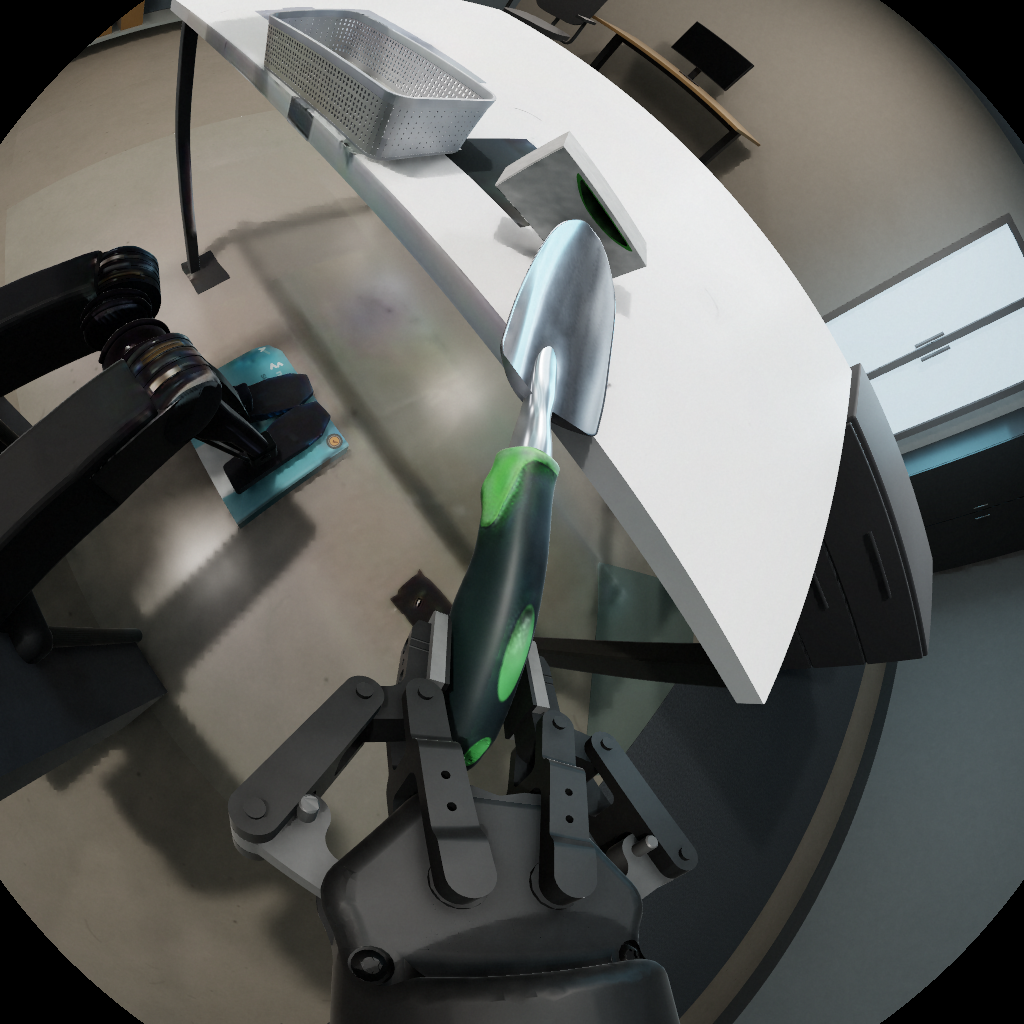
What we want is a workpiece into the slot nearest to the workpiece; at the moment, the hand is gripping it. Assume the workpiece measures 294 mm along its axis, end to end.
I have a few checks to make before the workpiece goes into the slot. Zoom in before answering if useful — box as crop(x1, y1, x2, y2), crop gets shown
crop(430, 90, 810, 470)
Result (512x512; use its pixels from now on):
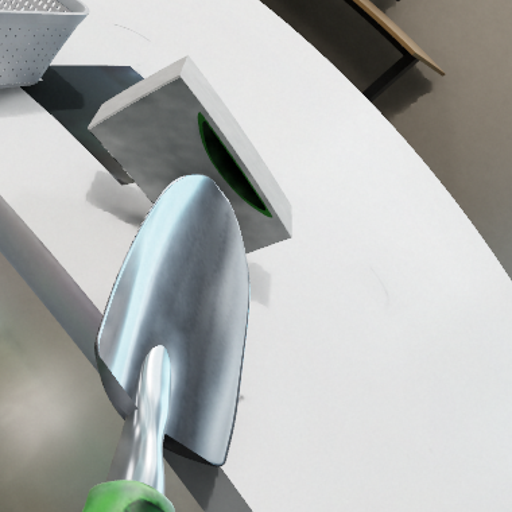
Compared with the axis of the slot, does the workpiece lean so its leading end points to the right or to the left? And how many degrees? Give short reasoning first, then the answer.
Leading end at (220,189)
50 mm back along its center line: (198,259)
If it were straight, that would be at (210,248)
The difference has a component of 10.3 px to the left
At about 2.54 px/mm, that's 10.3 / 2.54 = 4.1 mm
Its tail end leans asin(4.1 / 50) = 5° that way, so its leading end points to the right
Answer: 5 degrees right
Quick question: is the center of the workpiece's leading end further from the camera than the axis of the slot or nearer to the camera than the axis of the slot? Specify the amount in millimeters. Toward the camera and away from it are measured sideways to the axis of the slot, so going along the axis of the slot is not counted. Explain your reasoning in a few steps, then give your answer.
Leading end at (220,189), slot at (229,170)
Gap along the axis ≈ 11.9 mm
Pushed straight in, it lands at (221,177)
Its miss has a component of 8.8 px further from the camera
Scale that way ≈ 1.77 px/mm
Offset = 8.8 / 1.77 = 5.0 mm
Answer: 5.0 mm further
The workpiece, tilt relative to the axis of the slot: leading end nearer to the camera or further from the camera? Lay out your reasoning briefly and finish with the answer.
Leading end at (220,189)
50 mm back along its center line: (198,259)
If it were straight, that would be at (210,248)
The difference has a component of 13.0 px further from the camera
At about 1.95 px/mm, that's 13.0 / 1.95 = 6.7 mm
Its tail end leans asin(6.7 / 50) = 8° that way, so its leading end points nearer to the camera
Answer: Nearer
